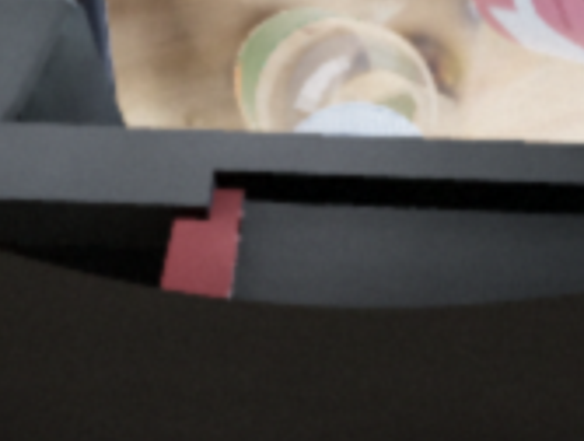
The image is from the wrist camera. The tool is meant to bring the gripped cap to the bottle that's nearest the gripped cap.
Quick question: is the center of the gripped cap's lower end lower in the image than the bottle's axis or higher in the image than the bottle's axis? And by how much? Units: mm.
Lower, 4.3 mm
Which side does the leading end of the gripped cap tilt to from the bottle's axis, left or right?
Right
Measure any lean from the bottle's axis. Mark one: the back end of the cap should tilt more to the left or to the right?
right
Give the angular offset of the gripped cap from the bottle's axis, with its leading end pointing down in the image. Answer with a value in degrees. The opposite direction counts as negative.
-2
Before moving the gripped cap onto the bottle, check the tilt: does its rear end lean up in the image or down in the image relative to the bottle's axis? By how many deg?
Down, 2°
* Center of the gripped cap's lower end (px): [355, 182]
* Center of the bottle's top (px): [407, 145]
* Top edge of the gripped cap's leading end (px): [356, 101]
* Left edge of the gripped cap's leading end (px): [273, 181]
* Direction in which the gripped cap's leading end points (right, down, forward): [0.02, -0.21, 0.98]
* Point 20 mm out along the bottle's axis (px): [446, 170]
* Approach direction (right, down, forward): [-0.25, -0.17, 0.95]
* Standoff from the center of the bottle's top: 8.9 mm
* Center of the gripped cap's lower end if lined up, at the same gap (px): [423, 156]
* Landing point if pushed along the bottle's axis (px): [343, 170]
